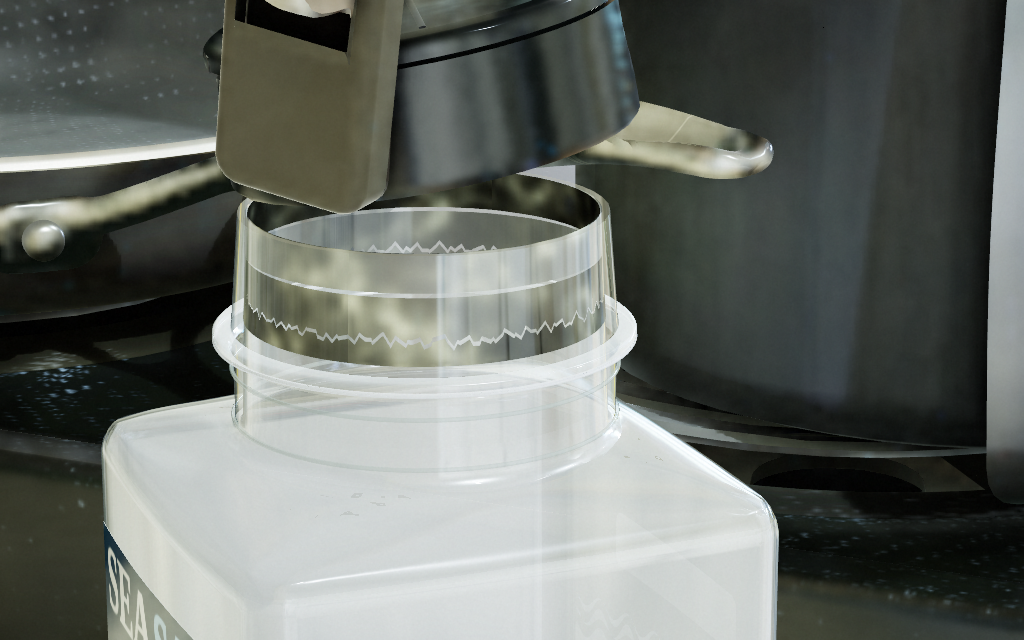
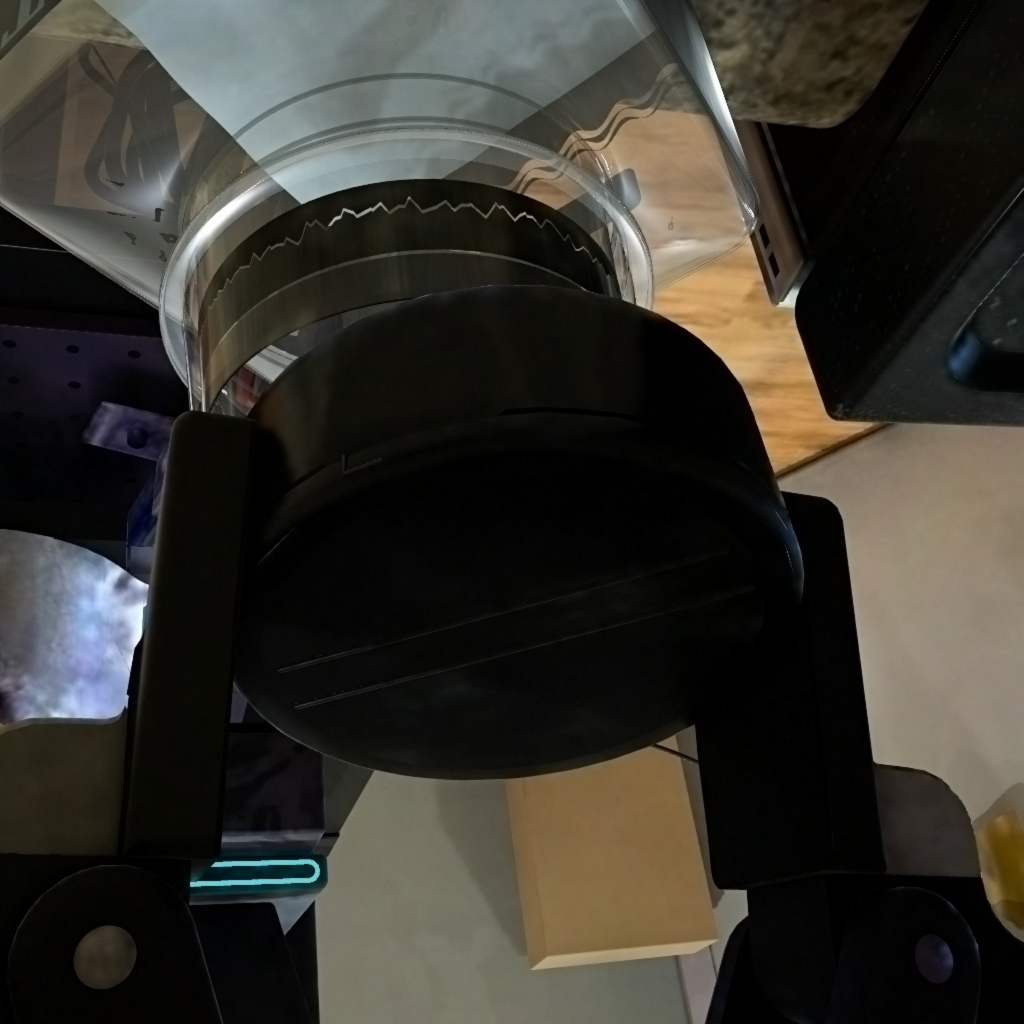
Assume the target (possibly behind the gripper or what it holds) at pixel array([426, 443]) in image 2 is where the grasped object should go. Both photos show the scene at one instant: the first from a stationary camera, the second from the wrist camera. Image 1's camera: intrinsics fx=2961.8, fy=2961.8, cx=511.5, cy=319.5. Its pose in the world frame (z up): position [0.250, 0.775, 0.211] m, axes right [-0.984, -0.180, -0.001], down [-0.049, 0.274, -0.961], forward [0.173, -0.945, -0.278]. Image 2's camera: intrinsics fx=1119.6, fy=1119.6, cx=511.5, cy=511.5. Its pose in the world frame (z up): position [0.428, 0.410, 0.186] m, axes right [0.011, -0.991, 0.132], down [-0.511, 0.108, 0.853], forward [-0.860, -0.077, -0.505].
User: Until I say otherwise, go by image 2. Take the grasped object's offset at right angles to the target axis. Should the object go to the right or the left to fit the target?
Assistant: It should go to the left.

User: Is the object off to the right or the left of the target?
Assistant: It's off to the right.

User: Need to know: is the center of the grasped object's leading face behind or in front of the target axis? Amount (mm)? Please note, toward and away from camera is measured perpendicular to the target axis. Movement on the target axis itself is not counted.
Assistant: 1 mm behind

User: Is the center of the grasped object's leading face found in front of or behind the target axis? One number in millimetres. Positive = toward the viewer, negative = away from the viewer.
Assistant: -1

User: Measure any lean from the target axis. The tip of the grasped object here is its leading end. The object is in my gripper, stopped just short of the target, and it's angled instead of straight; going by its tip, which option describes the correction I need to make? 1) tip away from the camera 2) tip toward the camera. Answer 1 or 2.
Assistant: 2

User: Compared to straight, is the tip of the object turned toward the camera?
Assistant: No
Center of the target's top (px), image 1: (423, 208)
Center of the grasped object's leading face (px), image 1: (435, 145)
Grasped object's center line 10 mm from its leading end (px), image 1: (421, 71)
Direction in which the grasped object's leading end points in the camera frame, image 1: [0.18, 0.95, 0.27]
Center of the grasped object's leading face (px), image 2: (497, 492)
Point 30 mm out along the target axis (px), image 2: (456, 706)
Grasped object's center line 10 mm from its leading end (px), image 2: (506, 567)
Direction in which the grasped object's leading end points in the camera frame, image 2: [-0.10, -0.75, 0.65]
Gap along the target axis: 7 mm
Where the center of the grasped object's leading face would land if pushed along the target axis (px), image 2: (489, 438)
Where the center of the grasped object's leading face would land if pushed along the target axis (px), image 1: (436, 196)

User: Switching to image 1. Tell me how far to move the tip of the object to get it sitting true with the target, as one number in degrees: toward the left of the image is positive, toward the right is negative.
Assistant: 10°
